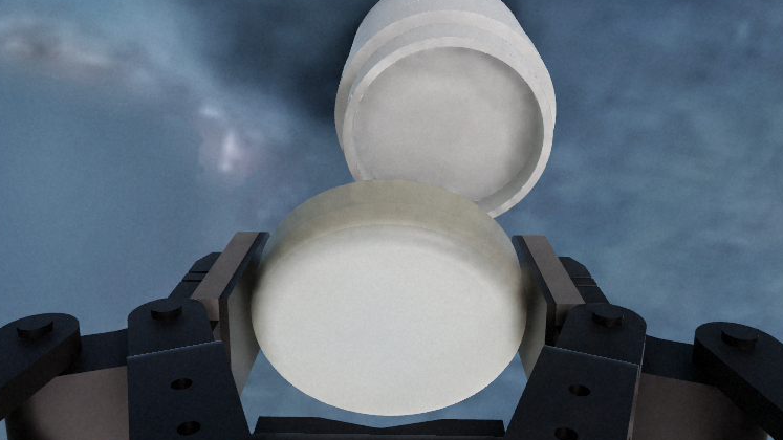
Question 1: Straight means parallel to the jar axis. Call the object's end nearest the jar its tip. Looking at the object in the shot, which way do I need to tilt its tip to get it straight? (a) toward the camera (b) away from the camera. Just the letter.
b
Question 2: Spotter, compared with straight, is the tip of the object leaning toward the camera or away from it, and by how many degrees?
Toward the camera, 6°
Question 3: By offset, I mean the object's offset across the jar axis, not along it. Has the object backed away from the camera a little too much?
Yes
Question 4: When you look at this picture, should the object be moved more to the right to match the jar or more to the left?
right
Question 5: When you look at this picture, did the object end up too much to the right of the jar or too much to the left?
left
